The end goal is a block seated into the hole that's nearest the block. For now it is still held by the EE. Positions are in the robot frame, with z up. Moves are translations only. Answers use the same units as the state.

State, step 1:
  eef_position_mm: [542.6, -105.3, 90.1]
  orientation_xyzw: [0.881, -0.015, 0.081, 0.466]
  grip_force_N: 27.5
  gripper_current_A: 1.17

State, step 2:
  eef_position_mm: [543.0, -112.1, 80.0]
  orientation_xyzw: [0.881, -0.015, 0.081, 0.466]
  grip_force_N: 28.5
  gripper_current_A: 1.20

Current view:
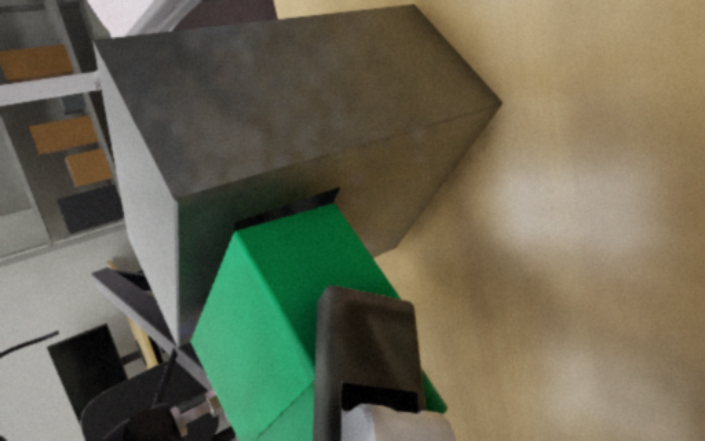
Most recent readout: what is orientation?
[0.881, -0.015, 0.081, 0.466]
